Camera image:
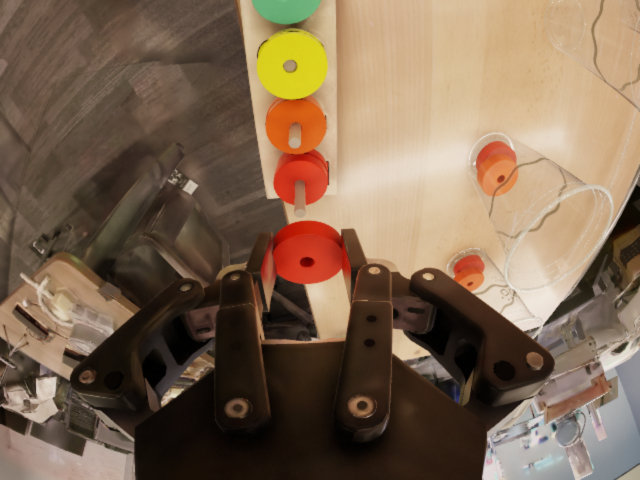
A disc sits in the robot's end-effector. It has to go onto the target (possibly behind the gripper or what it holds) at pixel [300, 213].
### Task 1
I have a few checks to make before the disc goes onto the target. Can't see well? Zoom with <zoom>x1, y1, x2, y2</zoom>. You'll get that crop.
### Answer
<zoom>260, 200, 360, 300</zoom>
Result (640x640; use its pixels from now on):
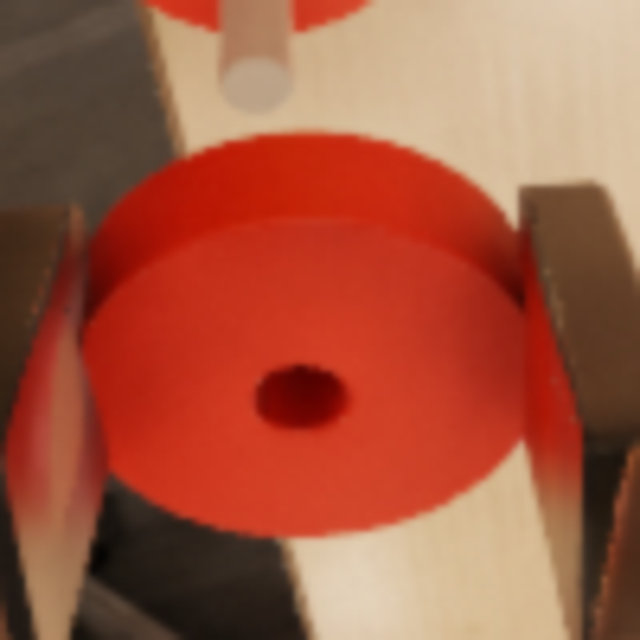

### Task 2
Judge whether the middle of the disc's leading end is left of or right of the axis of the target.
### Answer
Right

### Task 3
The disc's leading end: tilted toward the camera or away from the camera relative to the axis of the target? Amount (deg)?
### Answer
Toward, 0.1 degrees

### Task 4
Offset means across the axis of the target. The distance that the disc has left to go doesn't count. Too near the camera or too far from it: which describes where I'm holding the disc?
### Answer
Too near the camera.

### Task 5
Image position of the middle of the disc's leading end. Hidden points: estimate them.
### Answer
(304,301)

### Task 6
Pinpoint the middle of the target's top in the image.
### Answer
(256,88)

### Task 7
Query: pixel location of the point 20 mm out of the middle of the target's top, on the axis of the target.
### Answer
(259,235)

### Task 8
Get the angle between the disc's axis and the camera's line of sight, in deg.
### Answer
45.2 degrees

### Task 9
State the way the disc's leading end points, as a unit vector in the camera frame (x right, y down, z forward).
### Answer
[-0.05, -0.69, 0.72]

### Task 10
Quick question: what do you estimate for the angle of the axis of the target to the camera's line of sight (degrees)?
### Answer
38.8 degrees

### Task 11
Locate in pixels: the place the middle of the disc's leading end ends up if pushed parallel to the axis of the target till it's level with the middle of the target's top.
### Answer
(294,73)

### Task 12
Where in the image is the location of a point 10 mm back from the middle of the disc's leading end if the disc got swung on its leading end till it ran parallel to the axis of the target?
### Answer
(308,392)
